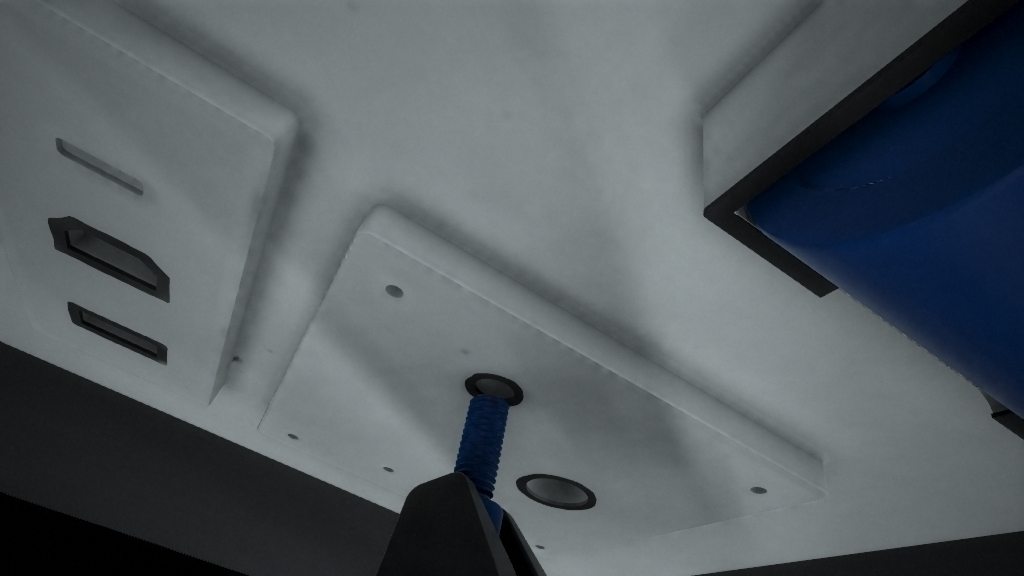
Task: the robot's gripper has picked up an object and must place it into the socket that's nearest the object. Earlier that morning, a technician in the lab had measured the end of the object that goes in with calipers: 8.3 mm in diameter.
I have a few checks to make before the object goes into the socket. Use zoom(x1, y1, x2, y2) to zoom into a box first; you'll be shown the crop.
zoom(420, 350, 590, 520)
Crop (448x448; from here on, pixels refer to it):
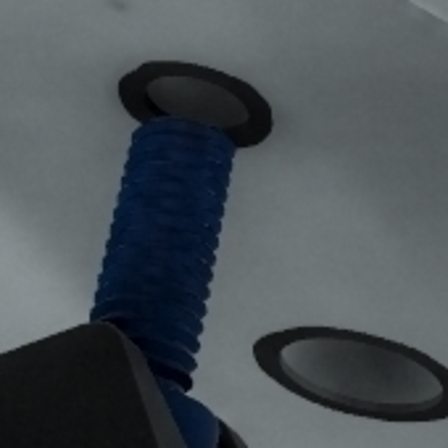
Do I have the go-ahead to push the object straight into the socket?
Not yet. Tilt the object's rear end 4° left, pivoting on its leading end. Move the object 0.0005 m away from the camera. Then slide it straight in.
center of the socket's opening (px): (195, 107)
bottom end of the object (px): (184, 141)
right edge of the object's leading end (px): (236, 154)
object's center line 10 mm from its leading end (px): (157, 262)
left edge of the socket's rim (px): (142, 91)
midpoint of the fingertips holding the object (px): (131, 394)
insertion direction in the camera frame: [0.23, -0.72, 0.65]
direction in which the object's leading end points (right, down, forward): [0.17, -0.75, 0.64]
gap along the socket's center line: 0.0034 m
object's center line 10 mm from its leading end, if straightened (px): (149, 259)
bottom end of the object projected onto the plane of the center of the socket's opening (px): (195, 104)
